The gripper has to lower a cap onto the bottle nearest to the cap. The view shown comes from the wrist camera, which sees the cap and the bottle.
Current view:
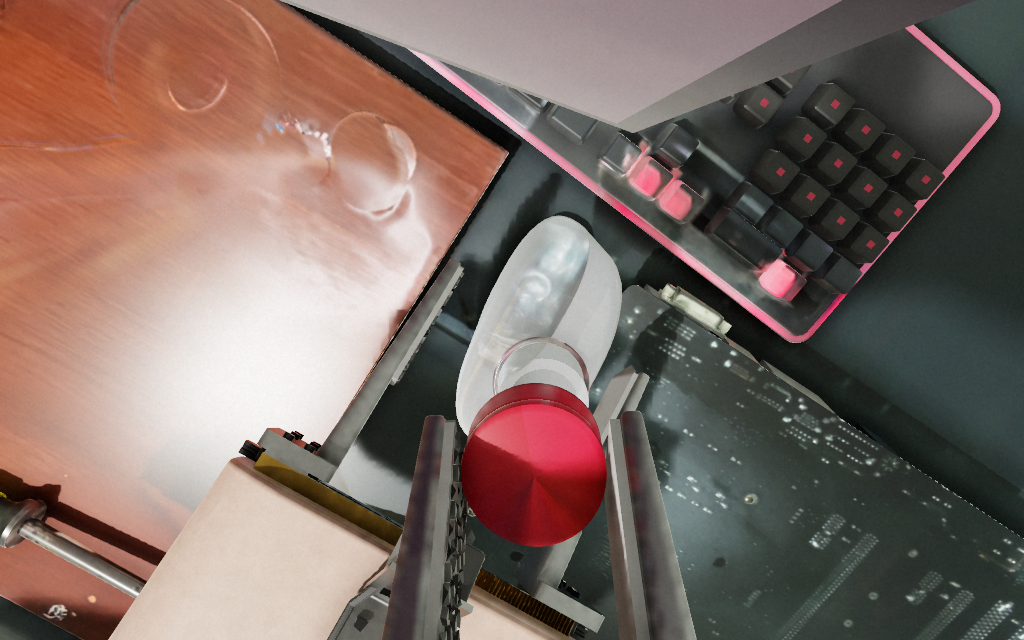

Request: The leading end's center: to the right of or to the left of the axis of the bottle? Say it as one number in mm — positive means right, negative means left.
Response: -3.0
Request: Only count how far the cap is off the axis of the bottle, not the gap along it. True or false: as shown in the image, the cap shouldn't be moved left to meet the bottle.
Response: True
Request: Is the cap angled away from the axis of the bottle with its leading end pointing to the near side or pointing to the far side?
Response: far side
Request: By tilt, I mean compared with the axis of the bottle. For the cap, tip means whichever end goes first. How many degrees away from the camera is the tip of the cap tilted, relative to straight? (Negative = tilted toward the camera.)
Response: 4.8°
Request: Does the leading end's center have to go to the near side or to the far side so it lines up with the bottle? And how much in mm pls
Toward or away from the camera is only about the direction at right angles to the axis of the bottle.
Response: 1.0 mm to the far side
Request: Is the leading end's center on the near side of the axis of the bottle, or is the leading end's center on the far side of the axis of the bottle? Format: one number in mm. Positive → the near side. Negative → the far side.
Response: 1.0
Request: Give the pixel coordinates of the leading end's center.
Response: [534, 449]
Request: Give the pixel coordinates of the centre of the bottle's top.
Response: [543, 402]
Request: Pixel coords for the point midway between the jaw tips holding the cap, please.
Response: [533, 454]
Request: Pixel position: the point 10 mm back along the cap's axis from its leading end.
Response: [534, 464]
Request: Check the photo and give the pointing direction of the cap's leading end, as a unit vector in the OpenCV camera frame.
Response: [0.04, -0.13, 0.99]
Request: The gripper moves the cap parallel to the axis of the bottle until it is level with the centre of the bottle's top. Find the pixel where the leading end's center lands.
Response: [531, 400]
